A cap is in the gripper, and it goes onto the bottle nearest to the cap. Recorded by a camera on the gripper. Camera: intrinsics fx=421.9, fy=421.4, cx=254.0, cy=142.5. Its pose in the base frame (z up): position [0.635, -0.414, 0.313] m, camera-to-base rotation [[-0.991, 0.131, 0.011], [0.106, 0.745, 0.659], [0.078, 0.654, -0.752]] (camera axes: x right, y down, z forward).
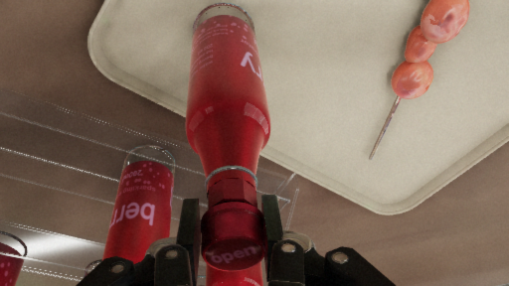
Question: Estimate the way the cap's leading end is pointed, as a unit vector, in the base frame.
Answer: [-0.02, -0.02, -1.00]
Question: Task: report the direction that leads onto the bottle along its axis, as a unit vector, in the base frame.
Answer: [0.00, 0.00, -1.00]
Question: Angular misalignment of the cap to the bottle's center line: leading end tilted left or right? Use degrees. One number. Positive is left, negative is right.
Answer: -0.9
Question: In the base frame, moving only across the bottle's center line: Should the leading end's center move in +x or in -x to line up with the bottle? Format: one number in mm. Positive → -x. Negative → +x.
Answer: 0.2
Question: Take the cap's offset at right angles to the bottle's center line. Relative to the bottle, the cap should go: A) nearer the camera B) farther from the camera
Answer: A
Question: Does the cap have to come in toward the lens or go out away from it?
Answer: in
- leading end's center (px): (232, 222)
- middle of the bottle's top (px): (232, 215)
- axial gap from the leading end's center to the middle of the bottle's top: 2.9 mm
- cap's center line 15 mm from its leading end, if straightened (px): (234, 250)
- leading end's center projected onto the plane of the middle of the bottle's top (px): (232, 217)
